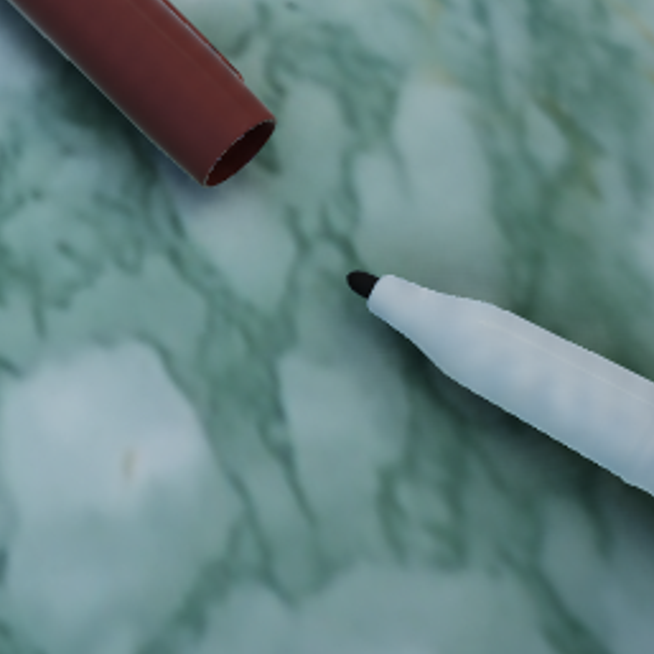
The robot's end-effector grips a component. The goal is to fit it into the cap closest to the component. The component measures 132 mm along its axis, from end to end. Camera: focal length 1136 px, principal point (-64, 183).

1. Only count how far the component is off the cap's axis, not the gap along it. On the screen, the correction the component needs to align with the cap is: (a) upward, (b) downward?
(a) upward
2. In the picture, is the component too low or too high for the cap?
It's too low in the picture.
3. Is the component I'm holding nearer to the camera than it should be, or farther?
It's farther than it should be.
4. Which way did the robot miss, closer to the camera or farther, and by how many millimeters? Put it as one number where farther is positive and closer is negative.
+2.6 mm
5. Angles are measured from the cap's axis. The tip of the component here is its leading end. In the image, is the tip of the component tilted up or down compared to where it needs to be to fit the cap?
down
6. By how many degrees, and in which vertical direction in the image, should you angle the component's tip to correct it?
17° up
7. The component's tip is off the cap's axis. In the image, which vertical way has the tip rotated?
Down
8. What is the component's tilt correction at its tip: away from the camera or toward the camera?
The tip needs 9° toward the camera.
